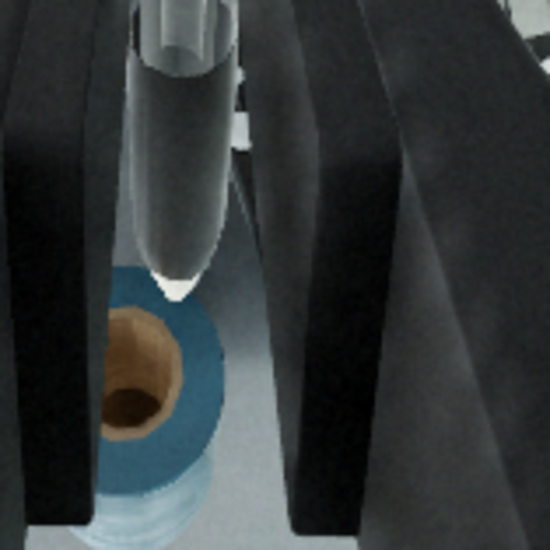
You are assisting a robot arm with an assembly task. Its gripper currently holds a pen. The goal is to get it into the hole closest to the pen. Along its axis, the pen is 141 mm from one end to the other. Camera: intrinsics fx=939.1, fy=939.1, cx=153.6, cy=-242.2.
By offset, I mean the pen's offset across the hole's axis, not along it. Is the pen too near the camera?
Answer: No
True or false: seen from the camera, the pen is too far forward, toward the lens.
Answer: False
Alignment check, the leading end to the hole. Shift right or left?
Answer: left
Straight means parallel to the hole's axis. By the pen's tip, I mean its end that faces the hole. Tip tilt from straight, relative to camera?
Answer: 2° toward the camera.
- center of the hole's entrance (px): (124, 370)
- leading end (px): (176, 291)
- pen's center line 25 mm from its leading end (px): (178, 198)
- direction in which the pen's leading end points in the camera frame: [0.00, 0.78, 0.62]
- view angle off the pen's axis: 22 degrees
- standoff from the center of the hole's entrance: 2 mm
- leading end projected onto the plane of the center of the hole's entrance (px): (175, 297)
